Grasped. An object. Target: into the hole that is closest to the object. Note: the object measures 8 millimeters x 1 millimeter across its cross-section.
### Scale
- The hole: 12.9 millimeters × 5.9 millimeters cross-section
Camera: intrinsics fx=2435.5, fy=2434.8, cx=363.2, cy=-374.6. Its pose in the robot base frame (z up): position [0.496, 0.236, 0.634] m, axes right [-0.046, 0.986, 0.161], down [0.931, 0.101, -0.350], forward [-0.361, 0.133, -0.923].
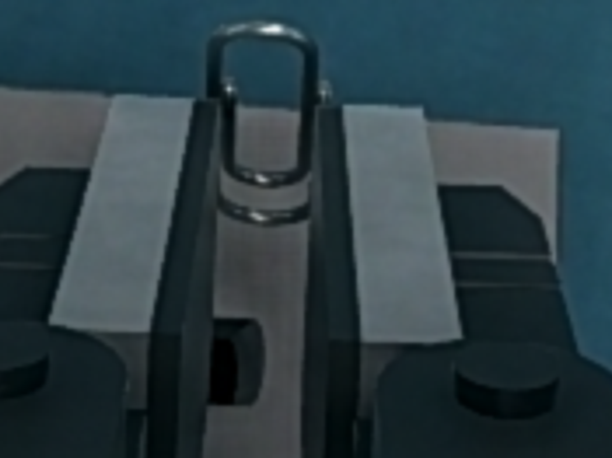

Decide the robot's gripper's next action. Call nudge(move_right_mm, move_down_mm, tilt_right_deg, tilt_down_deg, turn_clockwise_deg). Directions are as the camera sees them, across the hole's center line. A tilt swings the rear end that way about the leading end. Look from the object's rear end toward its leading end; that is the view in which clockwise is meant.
nudge(-5.8, 9.0, 6, 17, -3)
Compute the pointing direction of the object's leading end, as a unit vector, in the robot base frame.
[0.28, 0.12, -0.95]
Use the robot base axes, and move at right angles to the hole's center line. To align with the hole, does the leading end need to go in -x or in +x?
+x
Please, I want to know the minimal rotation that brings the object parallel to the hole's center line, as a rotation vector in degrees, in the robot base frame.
[-7, 17, 0]
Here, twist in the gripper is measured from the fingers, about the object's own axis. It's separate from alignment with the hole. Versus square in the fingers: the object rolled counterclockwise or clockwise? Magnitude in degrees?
Clockwise, 2 degrees
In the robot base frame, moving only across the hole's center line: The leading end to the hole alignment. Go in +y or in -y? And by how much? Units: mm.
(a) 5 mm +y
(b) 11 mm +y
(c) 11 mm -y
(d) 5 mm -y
d
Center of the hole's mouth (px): (172, 357)
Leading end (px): (263, 221)
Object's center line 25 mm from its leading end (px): (268, 52)
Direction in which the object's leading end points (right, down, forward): [-0.04, 0.61, 0.79]
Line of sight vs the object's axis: 24 degrees
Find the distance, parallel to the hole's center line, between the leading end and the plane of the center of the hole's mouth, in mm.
Can't tell exactly from nearly end-on: about 0 to 10 mm. A side view would settle it.
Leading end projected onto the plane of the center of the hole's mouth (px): (258, 226)
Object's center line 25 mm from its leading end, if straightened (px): (314, 169)
